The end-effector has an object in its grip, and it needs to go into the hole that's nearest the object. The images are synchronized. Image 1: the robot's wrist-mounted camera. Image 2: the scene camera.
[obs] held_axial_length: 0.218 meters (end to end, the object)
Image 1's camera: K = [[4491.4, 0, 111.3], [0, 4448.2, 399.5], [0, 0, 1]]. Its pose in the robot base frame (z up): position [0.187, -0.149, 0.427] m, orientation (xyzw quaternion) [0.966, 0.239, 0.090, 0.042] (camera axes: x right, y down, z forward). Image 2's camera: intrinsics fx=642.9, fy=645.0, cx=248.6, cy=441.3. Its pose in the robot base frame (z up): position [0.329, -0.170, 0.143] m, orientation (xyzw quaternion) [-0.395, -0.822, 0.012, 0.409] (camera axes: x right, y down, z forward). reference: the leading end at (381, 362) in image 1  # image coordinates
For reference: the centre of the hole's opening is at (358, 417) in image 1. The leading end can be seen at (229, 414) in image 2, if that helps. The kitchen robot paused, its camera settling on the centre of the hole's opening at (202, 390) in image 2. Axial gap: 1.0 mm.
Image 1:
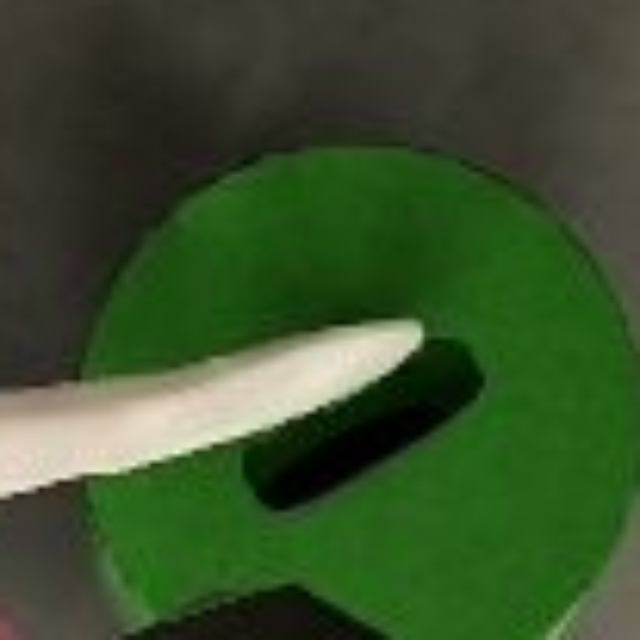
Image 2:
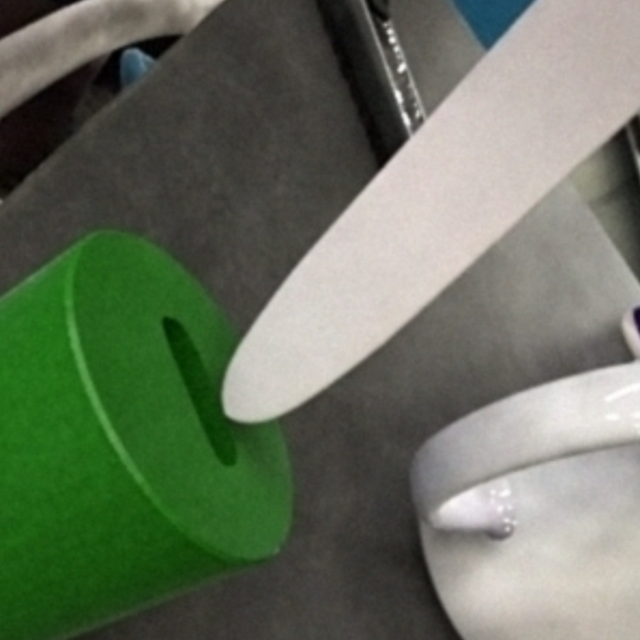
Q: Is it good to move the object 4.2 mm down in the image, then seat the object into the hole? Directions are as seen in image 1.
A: Not yet. Tilt the object's back end 12.7° right and 11.0° up in the image, pivoting on its leading end. Then make that move, and push it straight in.
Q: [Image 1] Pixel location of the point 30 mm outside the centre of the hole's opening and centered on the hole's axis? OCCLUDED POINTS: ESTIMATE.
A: (369, 356)
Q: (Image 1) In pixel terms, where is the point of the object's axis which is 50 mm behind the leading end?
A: (239, 391)
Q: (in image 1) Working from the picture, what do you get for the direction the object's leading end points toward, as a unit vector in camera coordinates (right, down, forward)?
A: [0.25, -0.05, 0.97]
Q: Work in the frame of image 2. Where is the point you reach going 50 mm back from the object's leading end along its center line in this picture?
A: (563, 75)
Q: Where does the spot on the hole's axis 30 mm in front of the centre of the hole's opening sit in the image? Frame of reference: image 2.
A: (427, 269)
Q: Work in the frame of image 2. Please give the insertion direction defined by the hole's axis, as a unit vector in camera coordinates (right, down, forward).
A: [-0.83, 0.40, 0.39]
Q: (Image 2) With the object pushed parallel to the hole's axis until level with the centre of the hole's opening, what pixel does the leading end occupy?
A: (223, 417)
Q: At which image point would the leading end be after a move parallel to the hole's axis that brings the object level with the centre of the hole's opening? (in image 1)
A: (381, 364)
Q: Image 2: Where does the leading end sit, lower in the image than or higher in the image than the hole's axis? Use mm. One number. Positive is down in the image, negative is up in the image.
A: 4.2
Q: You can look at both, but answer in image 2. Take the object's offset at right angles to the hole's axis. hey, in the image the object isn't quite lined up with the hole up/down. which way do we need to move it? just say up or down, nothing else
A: up
